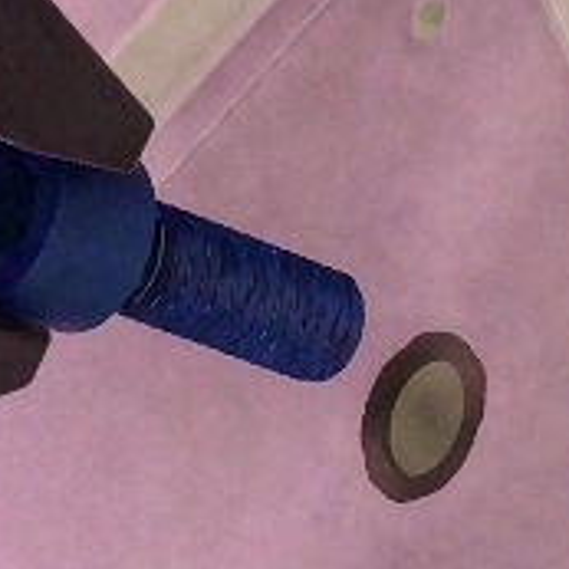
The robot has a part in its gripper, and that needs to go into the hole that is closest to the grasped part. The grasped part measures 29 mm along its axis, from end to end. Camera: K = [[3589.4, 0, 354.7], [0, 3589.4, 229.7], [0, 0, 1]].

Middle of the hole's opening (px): (421, 416)
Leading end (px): (325, 328)
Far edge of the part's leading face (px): (291, 316)
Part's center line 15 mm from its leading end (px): (159, 270)
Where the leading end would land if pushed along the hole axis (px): (448, 370)
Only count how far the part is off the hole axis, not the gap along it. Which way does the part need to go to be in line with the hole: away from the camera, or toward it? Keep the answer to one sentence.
It needs to go away from the camera.
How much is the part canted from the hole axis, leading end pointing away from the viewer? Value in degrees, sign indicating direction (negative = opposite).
0
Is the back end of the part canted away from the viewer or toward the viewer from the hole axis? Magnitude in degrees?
0°
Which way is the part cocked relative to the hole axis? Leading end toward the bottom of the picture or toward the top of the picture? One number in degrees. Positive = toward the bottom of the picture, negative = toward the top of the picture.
0
